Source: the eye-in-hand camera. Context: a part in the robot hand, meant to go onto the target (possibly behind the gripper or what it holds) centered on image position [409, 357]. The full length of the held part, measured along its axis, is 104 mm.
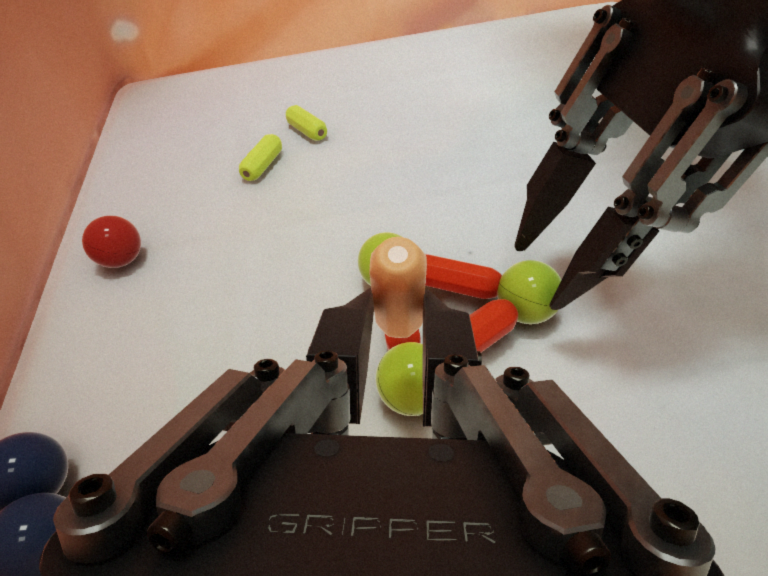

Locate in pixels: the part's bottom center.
(400, 346)
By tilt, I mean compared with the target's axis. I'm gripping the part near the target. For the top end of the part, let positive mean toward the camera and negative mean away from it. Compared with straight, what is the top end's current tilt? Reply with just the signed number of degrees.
17
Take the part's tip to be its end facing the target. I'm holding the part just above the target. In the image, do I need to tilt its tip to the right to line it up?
Yes
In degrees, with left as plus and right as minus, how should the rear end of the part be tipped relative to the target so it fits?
+2°
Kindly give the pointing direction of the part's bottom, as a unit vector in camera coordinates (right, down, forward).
[0.04, 0.46, 0.89]
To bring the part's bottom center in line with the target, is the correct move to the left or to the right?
Right
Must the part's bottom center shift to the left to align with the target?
No
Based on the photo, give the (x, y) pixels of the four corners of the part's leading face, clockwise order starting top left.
(366, 345), (401, 316), (433, 348), (398, 379)
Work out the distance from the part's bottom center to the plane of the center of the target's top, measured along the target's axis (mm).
11 mm
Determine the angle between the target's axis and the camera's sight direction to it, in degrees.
36 deg
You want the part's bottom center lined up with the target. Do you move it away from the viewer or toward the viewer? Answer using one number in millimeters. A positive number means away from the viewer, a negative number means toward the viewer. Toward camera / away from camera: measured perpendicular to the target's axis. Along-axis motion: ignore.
2
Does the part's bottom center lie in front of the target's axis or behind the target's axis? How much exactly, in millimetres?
In front, 2 mm
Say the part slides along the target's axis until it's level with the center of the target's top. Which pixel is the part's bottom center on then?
(401, 361)
